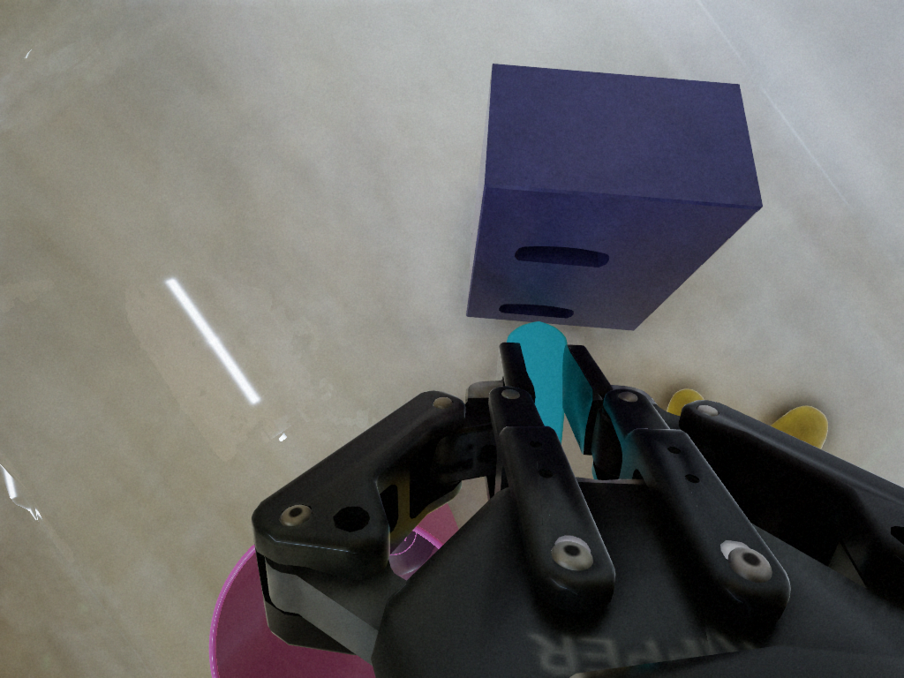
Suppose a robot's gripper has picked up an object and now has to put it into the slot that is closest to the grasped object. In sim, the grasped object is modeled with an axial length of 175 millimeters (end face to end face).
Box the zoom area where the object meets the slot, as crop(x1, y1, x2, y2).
crop(460, 280, 620, 440)
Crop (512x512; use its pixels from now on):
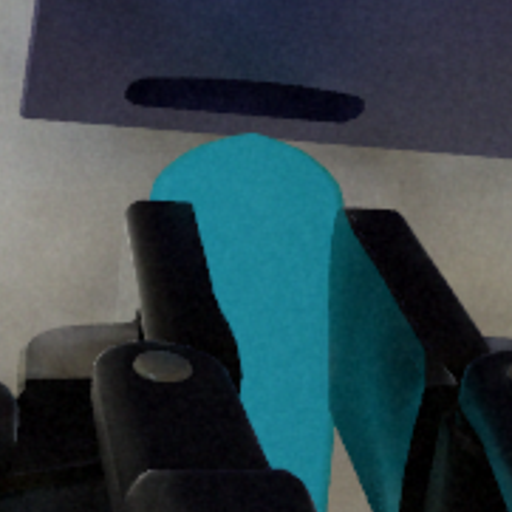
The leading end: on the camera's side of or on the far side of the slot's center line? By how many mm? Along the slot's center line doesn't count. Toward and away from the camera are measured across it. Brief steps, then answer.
Leading end at (248, 136), slot at (245, 98)
Gap along the axis ≈ 3.1 mm
Pushed straight in, it lands at (248, 112)
Its miss has a component of 14.0 px away from the camera
Scale that way ≈ 3.68 px/mm
Offset = 14.0 / 3.68 = 3.8 mm
=> 3.8 mm to the far side
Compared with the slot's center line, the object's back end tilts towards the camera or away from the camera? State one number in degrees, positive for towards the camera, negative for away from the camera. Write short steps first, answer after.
If it were straight, the object would be seen about 66° from end-on
It's seen about 79° from end-on
Its back end leans 79 - 66 = 13° away from the camera, so its leading end points towards the camera
=> -13
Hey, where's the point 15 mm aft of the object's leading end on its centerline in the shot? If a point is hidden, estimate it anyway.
(247, 266)
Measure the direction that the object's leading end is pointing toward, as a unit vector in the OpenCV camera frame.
[0.04, -0.99, 0.15]
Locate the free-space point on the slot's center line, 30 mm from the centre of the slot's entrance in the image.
(241, 355)
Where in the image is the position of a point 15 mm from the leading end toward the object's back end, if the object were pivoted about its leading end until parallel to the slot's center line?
(246, 260)
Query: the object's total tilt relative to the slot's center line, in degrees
13
